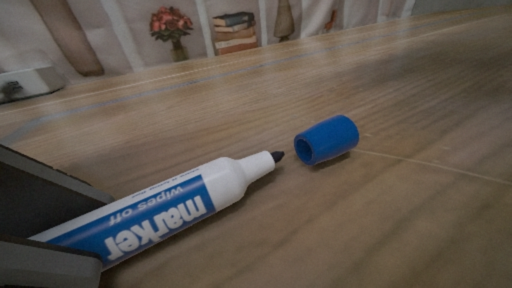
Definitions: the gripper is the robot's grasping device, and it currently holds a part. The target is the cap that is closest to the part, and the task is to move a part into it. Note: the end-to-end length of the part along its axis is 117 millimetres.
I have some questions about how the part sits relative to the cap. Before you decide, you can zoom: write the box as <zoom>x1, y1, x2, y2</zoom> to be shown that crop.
<zoom>180, 110, 320, 250</zoom>
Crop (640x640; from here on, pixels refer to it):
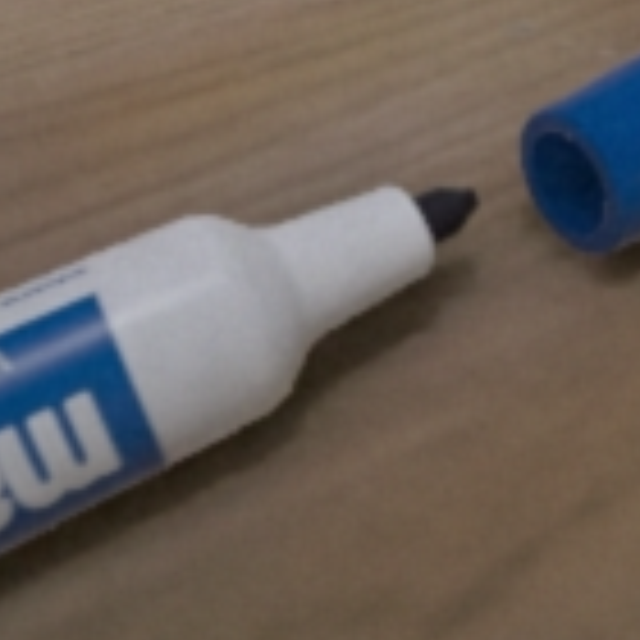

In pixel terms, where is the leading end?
(483, 195)

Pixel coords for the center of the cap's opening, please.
(565, 183)

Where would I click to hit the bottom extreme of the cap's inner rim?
(589, 234)

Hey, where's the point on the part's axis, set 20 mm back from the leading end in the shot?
(300, 280)

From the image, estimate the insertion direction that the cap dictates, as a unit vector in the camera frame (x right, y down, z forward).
[0.88, -0.35, 0.31]

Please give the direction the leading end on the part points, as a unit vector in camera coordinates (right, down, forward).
[0.87, -0.37, 0.32]

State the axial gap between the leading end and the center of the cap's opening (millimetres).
7.5

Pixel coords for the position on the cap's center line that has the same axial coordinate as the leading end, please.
(502, 212)

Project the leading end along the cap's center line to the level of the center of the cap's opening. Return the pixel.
(545, 167)

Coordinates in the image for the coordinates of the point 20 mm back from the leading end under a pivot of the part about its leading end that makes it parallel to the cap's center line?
(298, 276)

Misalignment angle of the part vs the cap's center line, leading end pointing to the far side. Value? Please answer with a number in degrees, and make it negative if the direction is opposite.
0

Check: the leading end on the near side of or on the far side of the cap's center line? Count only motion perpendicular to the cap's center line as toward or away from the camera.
far side

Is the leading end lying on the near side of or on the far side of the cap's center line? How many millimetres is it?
2.1 mm to the far side

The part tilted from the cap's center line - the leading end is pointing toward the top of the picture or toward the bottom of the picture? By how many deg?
1 degree up

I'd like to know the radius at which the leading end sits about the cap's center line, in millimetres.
3.0
